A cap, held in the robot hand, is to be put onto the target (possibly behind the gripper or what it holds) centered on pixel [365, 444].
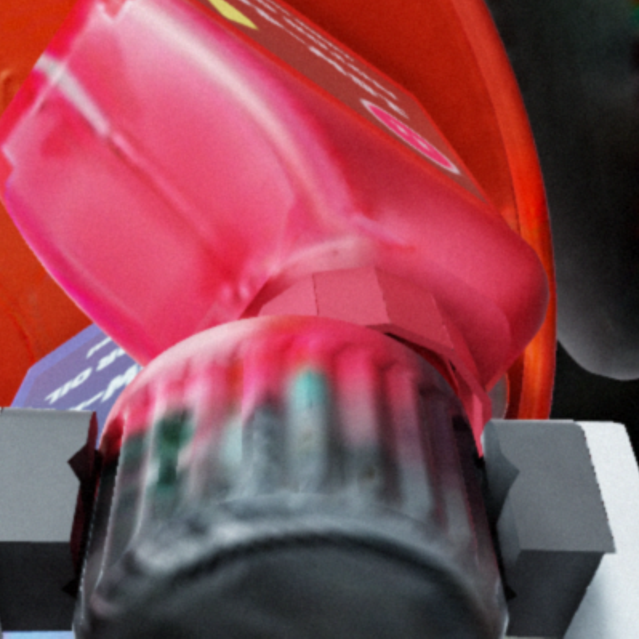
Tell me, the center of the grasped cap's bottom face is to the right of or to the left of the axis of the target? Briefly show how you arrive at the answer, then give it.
Leading end at (287, 475), target at (365, 444)
Gap along the axis ≈ 27.1 mm
Pushed straight on, it lands at (283, 370)
Its miss has a component of 72.5 px to the left
Scale that way ≈ 6.91 px/mm
Offset = 72.5 / 6.91 = 10.5 mm
Answer: Left

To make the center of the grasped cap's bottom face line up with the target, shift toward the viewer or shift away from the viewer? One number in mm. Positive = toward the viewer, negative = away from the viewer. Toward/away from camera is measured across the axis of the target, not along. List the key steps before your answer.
Leading end at (287, 475), target at (365, 444)
Gap along the axis ≈ 27.1 mm
Pushed straight on, it lands at (283, 370)
Its miss has a component of 83.1 px toward the viewer
Scale that way ≈ 6.21 px/mm
Offset = 83.1 / 6.21 = 13.4 mm
Answer: -13.4

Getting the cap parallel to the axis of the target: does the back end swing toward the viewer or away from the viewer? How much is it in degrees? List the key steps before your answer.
Leading end at (287, 475)
20 mm back along its center line: (291, 611)
If it were straight, that would be at (292, 586)
The difference has a component of 26.6 px away from the viewer
At about 8.52 px/mm, that's 26.6 / 8.52 = 3.1 mm
Its back end leans asin(3.1 / 20) = 9° that way, so its leading end points toward the viewer
Answer: Toward, 9°
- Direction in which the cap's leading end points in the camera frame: [-0.03, -0.42, 0.90]
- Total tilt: 9°
